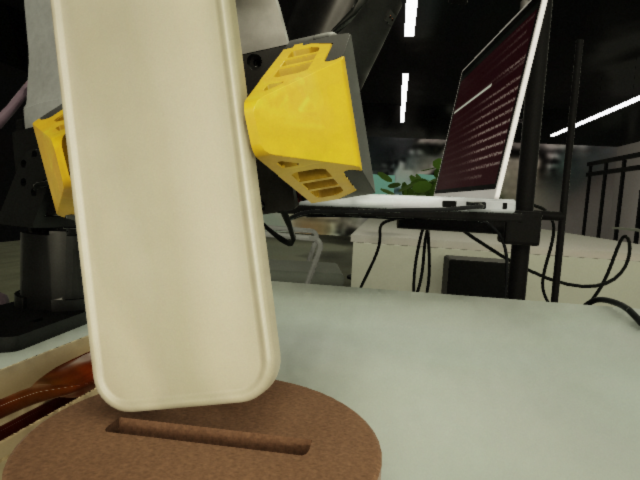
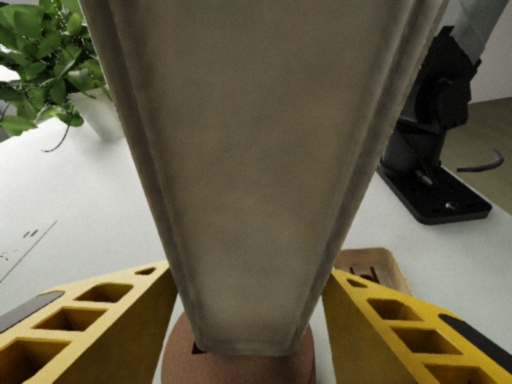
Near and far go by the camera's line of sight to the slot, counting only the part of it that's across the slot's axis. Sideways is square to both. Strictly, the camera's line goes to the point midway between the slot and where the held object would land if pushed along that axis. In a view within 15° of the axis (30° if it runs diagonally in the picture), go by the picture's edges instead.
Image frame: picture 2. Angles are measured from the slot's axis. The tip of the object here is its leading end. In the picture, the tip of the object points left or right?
left
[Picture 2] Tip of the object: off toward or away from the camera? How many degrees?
Away, 10°
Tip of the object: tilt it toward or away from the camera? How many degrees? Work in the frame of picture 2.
Toward, 10°
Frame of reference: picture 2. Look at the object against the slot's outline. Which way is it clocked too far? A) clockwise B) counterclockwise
A
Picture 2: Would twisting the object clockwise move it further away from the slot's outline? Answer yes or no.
Yes
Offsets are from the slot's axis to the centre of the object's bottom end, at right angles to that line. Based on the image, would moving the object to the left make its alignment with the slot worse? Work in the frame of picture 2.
No
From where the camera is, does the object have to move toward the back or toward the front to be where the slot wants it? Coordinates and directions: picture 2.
back
